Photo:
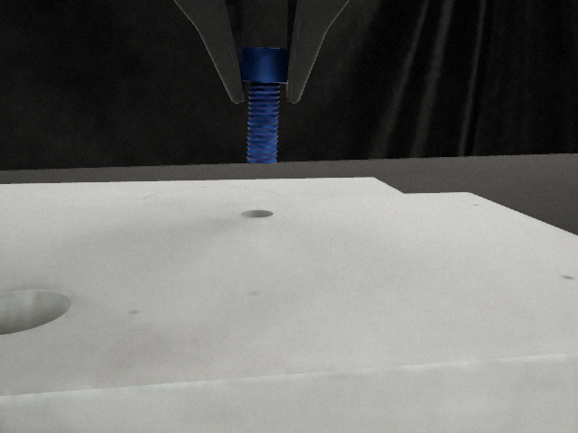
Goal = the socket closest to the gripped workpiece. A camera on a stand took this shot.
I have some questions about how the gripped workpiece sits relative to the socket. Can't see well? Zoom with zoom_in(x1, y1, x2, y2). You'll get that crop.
zoom_in(130, 10, 360, 240)
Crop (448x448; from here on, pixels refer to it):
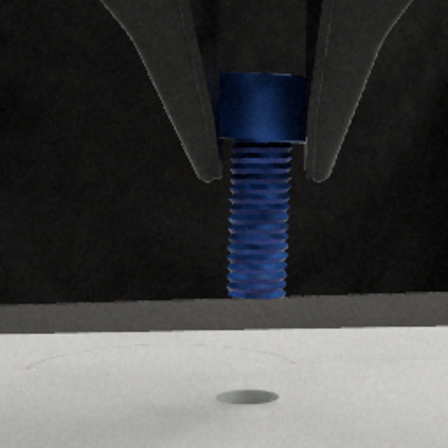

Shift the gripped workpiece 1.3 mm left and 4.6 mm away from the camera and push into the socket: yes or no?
No. Swing the gripped workpiece's tail end 3° left, pivoting on its bottom. Then make that move, and push it straight in.

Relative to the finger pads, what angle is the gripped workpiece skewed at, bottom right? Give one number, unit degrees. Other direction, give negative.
-2
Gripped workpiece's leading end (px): [255, 294]
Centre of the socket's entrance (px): [247, 396]
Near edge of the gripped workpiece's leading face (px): [256, 299]
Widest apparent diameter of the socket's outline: 63 px
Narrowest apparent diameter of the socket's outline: 15 px
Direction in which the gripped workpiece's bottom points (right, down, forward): [-0.05, 0.97, 0.25]
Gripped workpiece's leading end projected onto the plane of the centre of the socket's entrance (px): [256, 404]
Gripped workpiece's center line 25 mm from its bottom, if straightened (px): [254, 101]
